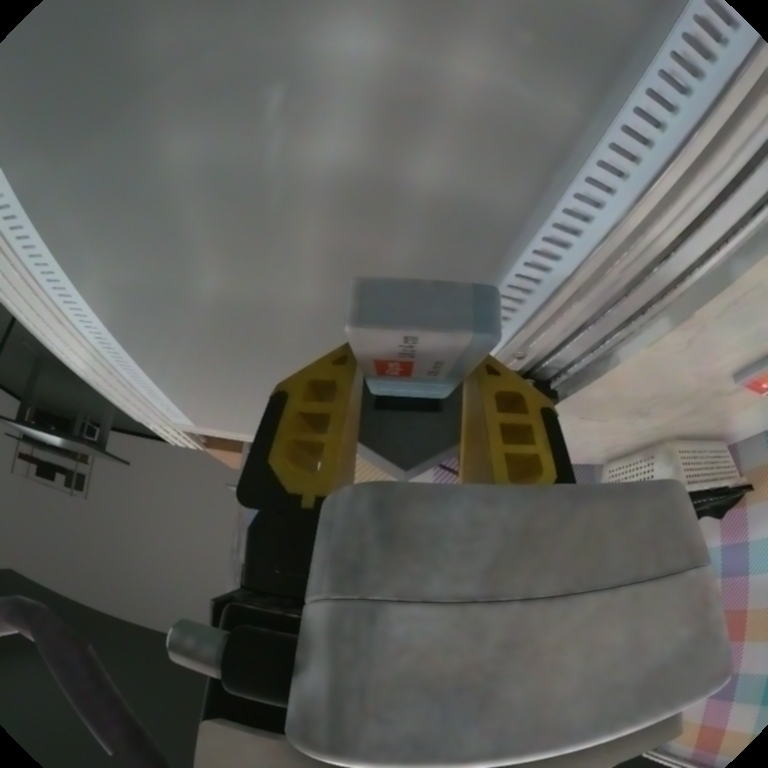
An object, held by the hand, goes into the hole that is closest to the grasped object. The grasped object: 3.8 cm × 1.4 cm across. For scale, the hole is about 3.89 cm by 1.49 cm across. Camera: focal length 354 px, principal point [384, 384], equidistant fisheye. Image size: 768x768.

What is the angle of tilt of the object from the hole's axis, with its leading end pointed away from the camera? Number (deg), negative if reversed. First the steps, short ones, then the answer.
Leading end at [409, 382]
50 mm back along its center line: [414, 358]
If it were straight, that would be at [415, 328]
The difference has a component of 27.9 px towards the camera
At about 2.31 px/mm, that's 27.9 / 2.31 = 12.1 mm
Its rear end leans asin(12.1 / 50) = 14° that way, so its leading end points away from the camera
Answer: 14

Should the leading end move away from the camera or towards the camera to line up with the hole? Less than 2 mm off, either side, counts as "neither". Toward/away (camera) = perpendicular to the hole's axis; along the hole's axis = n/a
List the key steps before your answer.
Leading end at [409, 382], hole at [408, 398]
Gap along the axis ≈ 20.2 mm
Pushed straight in, it lands at [407, 397]
Its miss has a component of 0.4 px away from the camera
Scale that way ≈ 1.67 px/mm
Offset = 0.4 / 1.67 = 0.2 mm
Answer: neither

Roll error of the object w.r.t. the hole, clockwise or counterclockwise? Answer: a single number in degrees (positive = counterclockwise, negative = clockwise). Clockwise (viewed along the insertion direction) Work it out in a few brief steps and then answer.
Across its leading end, its midline runs from [373, 380] to [445, 385]
Matched to the hole, that would run from [373, 381] to [445, 384]
So it's rolled about 1° clockwise
Answer: -1
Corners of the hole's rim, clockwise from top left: [374, 384], [443, 387], [443, 412], [372, 409]
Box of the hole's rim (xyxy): [372, 384, 443, 412]
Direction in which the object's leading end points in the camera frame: [0.03, 0.18, 0.98]
